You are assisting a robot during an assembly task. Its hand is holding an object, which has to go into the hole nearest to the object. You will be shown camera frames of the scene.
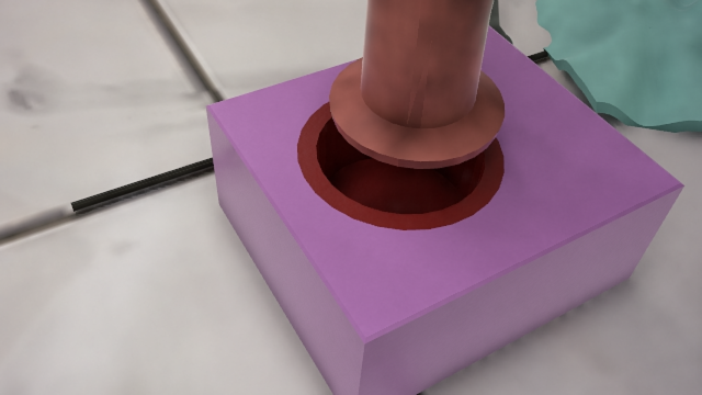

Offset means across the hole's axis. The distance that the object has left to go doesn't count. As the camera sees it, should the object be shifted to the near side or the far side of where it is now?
the near side

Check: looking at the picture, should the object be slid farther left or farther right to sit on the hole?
Farther left

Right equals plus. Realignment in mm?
-2 mm
